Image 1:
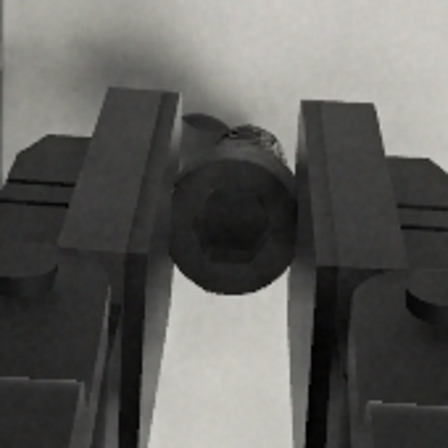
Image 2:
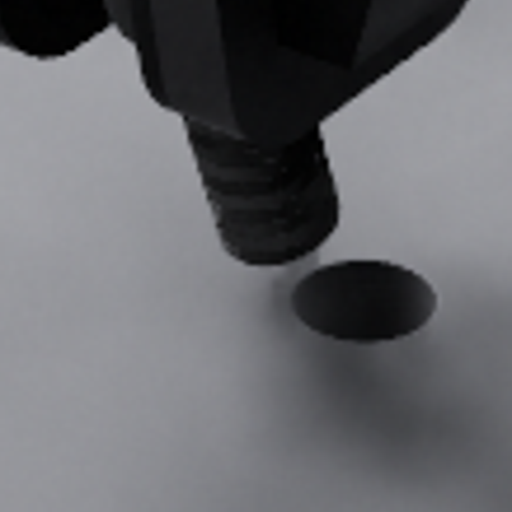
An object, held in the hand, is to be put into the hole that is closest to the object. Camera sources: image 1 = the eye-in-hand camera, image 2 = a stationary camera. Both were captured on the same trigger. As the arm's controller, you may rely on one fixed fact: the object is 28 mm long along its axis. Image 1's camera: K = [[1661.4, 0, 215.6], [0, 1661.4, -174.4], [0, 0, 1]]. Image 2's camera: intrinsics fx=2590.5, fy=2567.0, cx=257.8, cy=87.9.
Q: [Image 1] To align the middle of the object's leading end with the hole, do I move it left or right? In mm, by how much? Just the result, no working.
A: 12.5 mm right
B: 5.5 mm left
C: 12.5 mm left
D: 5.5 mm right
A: B
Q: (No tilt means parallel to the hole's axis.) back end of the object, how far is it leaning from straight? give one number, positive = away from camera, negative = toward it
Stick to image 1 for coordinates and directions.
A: -16°
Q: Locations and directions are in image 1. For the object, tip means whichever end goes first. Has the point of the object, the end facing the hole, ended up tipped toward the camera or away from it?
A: Away from it
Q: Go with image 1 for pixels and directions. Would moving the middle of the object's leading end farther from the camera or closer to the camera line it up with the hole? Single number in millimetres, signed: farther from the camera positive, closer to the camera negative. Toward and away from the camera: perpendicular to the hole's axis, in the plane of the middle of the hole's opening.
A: 2.2
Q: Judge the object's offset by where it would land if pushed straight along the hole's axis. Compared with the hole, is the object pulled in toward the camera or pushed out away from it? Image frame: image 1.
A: Pulled in
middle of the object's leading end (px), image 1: (248, 162)
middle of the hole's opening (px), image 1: (197, 152)
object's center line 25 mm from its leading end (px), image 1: (233, 219)
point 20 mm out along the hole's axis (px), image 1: (175, 250)
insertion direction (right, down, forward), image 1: [0.10, -0.28, 0.95]
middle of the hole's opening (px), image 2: (364, 298)
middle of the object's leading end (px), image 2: (280, 224)
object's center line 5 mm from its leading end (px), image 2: (264, 169)
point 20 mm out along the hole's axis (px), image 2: (367, 23)
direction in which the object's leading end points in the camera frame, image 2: [0.20, 0.73, 0.66]
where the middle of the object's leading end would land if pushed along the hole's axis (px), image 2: (281, 276)
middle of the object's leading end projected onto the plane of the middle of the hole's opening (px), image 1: (251, 144)
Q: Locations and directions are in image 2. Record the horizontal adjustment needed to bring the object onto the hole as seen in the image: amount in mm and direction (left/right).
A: 5.3 mm right
